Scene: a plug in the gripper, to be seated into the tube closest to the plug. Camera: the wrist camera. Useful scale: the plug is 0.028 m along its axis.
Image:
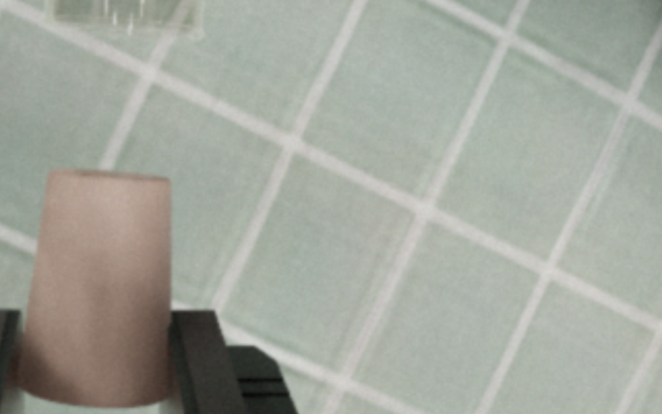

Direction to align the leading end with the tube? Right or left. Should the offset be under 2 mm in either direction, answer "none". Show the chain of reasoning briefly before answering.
Leading end at (110, 173), tube at (122, 34)
Gap along the axis ≈ 17.0 mm
Pushed straight in, it lands at (119, 35)
Its miss has a component of 2.6 px left
Scale that way ≈ 8.23 px/mm
Offset = 2.6 / 8.23 = 0.3 mm
So: none

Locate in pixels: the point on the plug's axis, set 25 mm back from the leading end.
(95, 370)

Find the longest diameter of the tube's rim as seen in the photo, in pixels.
140 px

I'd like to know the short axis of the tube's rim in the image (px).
8 px

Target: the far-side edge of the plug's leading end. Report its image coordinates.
(110, 170)

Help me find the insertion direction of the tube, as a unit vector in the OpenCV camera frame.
[0.07, -0.99, -0.10]
